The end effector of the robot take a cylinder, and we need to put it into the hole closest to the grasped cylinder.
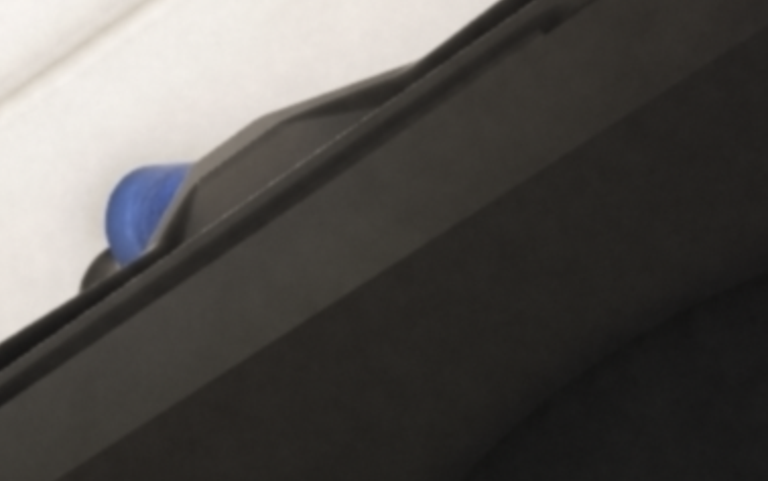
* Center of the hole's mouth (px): (134, 300)
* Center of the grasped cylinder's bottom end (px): (153, 223)
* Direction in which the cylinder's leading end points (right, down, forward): [-0.42, 0.01, 0.91]
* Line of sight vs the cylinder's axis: 25.8°
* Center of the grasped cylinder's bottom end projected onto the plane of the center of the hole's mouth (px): (148, 223)
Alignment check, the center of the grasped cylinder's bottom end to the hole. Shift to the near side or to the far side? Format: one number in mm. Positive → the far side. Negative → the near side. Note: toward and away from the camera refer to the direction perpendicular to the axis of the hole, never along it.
-1
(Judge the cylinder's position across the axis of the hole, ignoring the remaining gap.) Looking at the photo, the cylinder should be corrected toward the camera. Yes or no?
Yes
